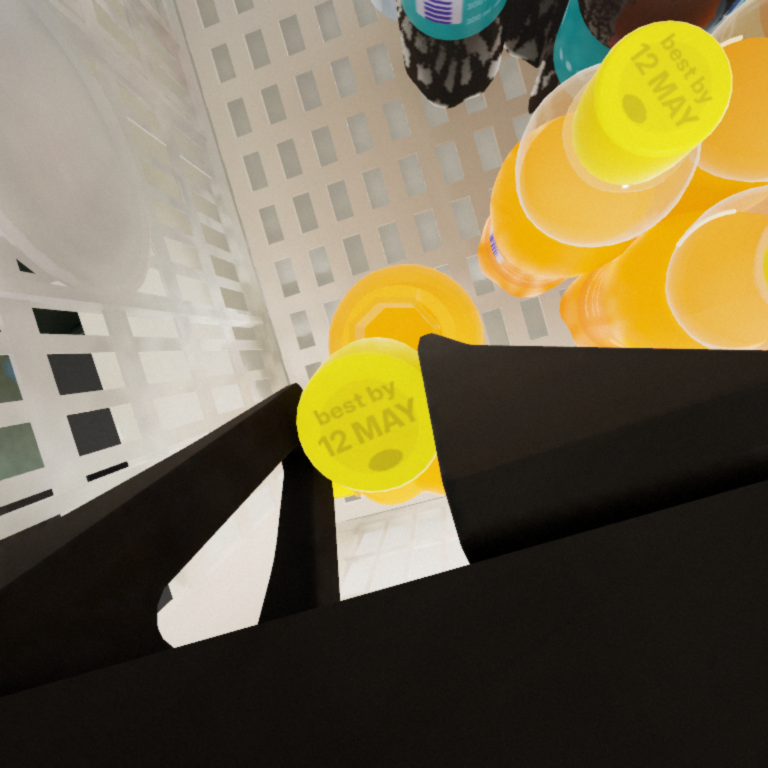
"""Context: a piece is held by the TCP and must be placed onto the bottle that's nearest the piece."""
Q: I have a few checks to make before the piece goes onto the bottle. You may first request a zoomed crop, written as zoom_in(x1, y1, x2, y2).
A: zoom_in(170, 250, 480, 560)
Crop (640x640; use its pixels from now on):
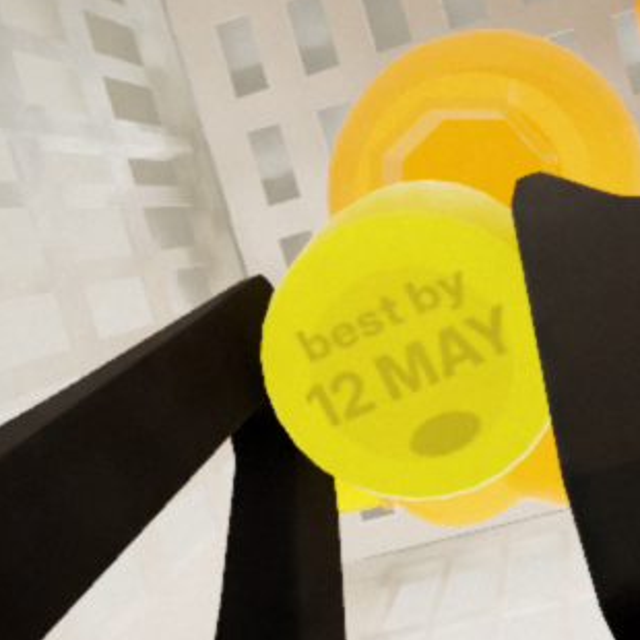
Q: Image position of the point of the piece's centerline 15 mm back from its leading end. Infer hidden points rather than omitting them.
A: x=414, y=351
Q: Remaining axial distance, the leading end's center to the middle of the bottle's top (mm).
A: Hard to tell when looking along the axis: probably 1 to 13 mm. A look from the side would settle it.
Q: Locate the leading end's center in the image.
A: x=428, y=307
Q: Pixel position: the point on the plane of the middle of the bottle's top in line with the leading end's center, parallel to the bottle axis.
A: x=439, y=298
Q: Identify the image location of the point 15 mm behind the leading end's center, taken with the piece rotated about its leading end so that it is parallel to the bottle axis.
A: x=406, y=325
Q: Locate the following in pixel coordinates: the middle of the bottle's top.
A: x=461, y=190
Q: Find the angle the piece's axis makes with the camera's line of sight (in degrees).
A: 17 degrees
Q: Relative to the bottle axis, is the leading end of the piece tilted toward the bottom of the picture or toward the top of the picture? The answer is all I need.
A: up
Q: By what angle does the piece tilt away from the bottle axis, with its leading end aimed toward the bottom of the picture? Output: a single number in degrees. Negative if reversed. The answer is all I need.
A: -10
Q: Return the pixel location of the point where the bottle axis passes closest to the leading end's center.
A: x=452, y=190
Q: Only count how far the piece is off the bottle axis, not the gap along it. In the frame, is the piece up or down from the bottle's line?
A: It's down from the line in the frame.
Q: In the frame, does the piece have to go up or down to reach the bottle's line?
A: It has to go up in the frame.
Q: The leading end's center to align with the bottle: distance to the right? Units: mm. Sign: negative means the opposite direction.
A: 3
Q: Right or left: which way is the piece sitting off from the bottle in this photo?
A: left
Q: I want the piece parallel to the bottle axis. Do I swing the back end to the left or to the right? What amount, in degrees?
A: left, 3 degrees
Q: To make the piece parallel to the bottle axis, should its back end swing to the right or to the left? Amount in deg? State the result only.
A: left, 3 degrees
